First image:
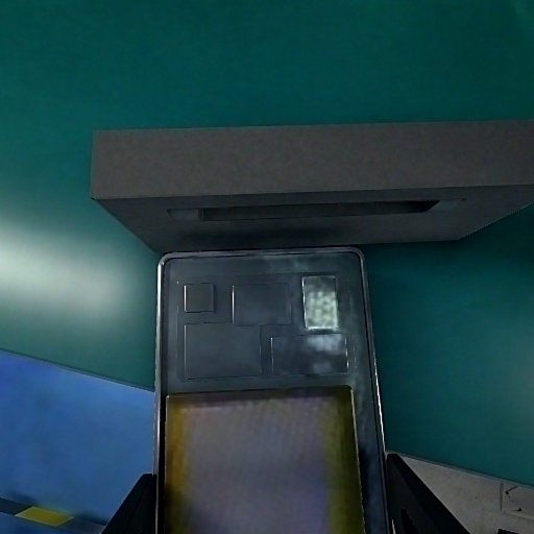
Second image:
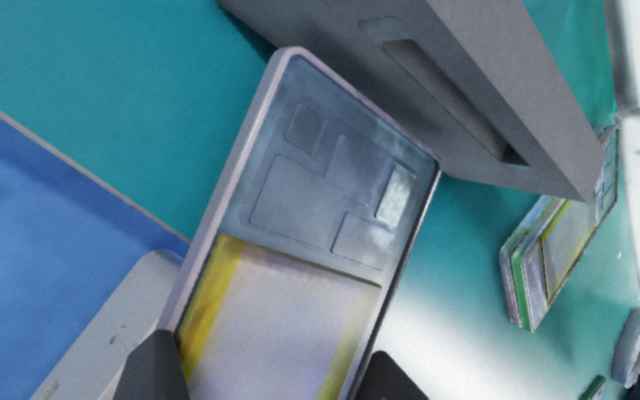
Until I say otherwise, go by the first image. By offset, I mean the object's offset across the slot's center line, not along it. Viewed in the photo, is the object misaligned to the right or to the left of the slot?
Left
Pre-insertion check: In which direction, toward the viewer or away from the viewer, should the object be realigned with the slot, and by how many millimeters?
Toward the viewer, 17 mm
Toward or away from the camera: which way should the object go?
Toward the camera
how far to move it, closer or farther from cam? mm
closer, 17 mm
